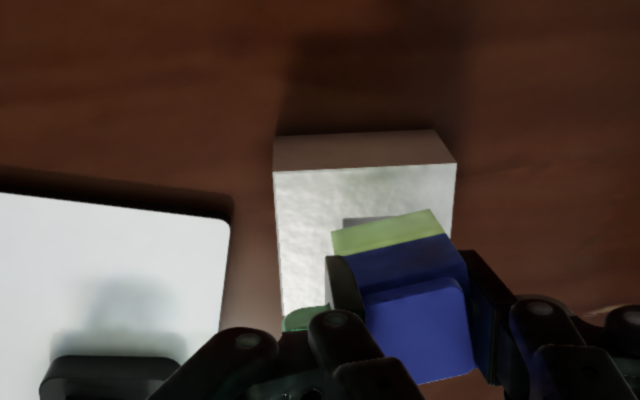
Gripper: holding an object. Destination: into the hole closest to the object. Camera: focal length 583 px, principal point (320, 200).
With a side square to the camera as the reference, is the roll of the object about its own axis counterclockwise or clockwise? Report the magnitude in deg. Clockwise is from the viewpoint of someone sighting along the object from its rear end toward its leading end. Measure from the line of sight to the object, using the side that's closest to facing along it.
8° clockwise

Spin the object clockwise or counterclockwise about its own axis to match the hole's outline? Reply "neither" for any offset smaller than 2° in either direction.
Clockwise

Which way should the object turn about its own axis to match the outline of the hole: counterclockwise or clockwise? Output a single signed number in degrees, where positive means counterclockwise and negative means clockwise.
-11
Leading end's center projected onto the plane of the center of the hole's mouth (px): (377, 222)

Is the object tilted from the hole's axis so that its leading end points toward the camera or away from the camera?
Away
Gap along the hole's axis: 27 mm
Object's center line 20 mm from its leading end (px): (400, 294)
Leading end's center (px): (389, 264)
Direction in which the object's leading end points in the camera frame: [-0.05, -0.33, 0.94]

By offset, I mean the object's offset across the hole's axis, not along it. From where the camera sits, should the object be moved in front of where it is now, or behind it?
behind

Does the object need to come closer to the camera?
No.

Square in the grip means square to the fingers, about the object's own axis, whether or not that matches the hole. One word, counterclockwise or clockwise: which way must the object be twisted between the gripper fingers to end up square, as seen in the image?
clockwise
